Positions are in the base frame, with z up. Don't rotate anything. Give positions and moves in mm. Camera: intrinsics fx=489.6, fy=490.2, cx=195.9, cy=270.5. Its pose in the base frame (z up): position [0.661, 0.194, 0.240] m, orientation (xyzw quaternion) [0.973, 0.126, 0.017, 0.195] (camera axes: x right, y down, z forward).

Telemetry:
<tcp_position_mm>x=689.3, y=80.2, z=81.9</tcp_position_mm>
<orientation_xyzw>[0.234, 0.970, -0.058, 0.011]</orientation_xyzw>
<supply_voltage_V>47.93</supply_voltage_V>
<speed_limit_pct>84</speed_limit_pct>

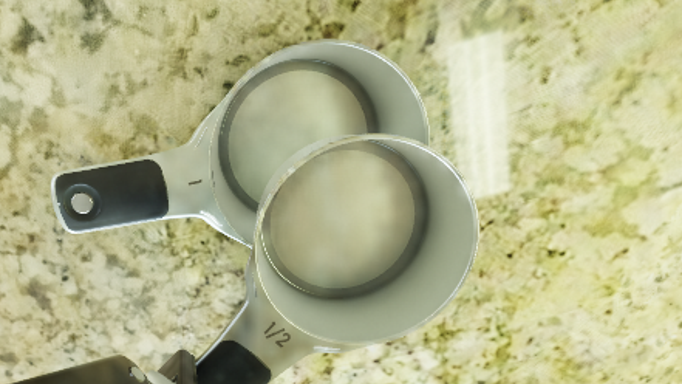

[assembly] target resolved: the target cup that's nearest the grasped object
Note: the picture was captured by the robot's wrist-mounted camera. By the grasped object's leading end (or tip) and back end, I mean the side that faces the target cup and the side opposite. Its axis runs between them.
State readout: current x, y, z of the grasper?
x=689.3, y=80.2, z=81.9
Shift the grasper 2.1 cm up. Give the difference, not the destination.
x=0.0, y=0.0, z=21.0
